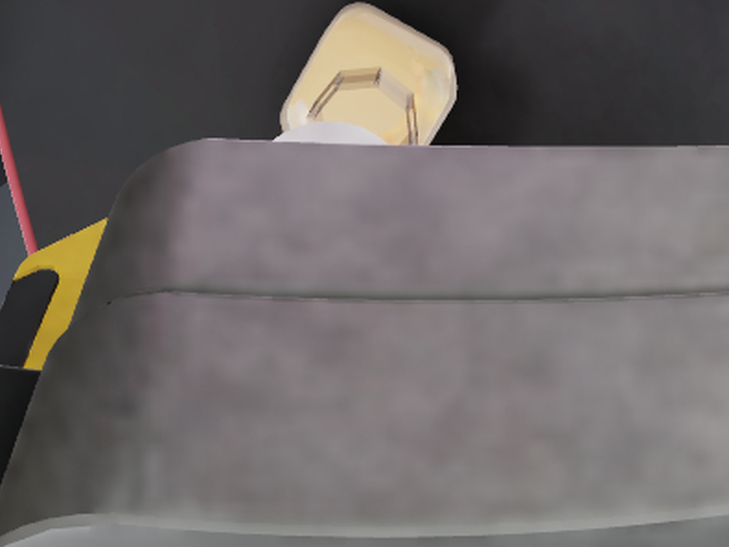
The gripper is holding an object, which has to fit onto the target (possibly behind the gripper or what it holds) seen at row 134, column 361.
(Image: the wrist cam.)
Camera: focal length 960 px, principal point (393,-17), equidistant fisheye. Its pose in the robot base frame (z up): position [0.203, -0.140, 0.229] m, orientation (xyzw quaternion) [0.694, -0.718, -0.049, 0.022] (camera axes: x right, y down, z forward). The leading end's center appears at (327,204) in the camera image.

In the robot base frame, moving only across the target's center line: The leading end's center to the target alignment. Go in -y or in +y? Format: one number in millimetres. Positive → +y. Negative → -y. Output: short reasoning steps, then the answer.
Move right ≈ 2.3 mm, along [-0.31, -0.95, 0.00]
Move away from the camera ≈ -3.2 mm, along [-0.95, 0.31, 0.00]
y: 2.3 × -0.95 + -3.2 × 0.31 = -3.2 mm
Answer: -3.2

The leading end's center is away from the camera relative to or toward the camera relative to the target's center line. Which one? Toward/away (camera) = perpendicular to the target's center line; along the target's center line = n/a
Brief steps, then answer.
Leading end at (327,204), target at (361,134)
Gap along the axis ≈ 36.4 mm
Pushed straight on, it lands at (346,145)
Its miss has a component of 15.0 px away from the camera
Scale that way ≈ 4.77 px/mm
Offset = 15.0 / 4.77 = 3.1 mm
Answer: away

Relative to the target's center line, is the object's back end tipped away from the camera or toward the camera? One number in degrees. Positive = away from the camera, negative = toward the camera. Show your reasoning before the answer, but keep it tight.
Leading end at (327,204)
10 mm back along its center line: (331,222)
If it were straight, that would be at (321,225)
The difference has a component of 5.1 px toward the camera
At about 5.96 px/mm, that's 5.1 / 5.96 = 0.9 mm
Its back end leans asin(0.9 / 10) = 5° that way, so its leading end points away from the camera
Answer: -5

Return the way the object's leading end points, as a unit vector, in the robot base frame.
[-0.04, 0.16, -0.99]

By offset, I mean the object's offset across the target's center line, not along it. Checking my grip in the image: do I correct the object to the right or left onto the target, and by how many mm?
Right, 2.3 mm

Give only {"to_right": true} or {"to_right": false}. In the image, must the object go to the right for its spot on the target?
{"to_right": true}

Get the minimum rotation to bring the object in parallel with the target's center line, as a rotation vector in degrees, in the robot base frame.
[-9, -2, 0]

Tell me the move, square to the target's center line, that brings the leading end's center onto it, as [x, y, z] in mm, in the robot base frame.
[2.3, -3.1, 0.0]

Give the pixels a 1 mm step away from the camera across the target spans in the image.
4.8

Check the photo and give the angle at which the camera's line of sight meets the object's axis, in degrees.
17 degrees

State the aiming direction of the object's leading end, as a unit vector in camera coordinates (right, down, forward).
[-0.12, -0.06, 0.99]

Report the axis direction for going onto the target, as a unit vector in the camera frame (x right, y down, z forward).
[0.04, -0.10, 0.99]

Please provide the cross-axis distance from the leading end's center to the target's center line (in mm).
3.9 mm
